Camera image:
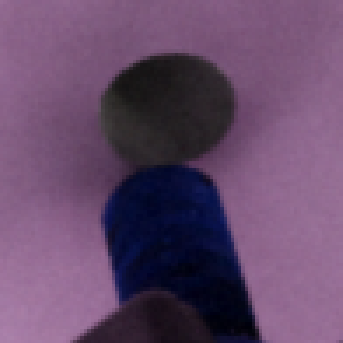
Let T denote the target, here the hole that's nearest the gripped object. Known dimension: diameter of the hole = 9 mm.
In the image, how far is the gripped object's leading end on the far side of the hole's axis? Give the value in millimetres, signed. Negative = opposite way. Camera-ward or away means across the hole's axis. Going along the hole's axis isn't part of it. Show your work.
Leading end at [161, 208], hole at [168, 112]
Gap along the axis ≈ 3.5 mm
Pushed straight in, it lands at [153, 177]
Its miss has a component of 59.9 px to the far side
Scale that way ≈ 11.71 px/mm
Offset = 59.9 / 11.71 = 5.1 mm
So: 5.1

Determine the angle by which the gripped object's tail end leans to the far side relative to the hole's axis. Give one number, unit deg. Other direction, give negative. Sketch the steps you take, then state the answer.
If it were straight, the gripped object would be seen about 39° from end-on
It's seen about 39° from end-on
Its tail end leans 39 - 39 = 0°
So: 0

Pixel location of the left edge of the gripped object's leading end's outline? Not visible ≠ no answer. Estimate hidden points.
[101, 223]

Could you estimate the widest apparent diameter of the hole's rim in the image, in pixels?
135 px

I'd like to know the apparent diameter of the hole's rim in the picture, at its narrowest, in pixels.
108 px

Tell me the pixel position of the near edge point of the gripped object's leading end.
[149, 161]

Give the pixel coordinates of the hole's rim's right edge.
[233, 96]

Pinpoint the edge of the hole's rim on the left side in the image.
[102, 128]

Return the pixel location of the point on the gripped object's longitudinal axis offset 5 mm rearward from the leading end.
[172, 255]

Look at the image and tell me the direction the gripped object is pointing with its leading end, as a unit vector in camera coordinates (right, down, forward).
[-0.16, -0.53, 0.83]
